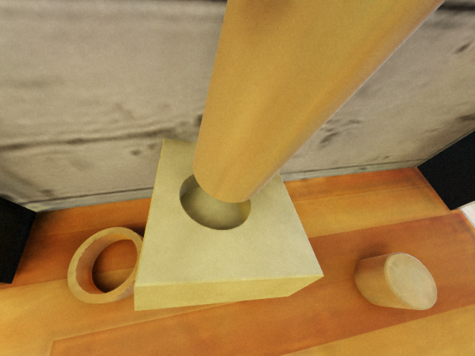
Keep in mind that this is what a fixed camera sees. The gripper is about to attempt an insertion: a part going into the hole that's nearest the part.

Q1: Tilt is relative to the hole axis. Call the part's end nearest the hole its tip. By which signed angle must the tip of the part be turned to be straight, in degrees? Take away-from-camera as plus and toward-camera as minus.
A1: -16.1°
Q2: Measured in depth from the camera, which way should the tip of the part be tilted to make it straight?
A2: Toward the camera
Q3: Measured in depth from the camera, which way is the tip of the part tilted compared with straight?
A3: Away from the camera
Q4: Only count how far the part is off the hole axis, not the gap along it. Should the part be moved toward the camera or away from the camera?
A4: toward the camera
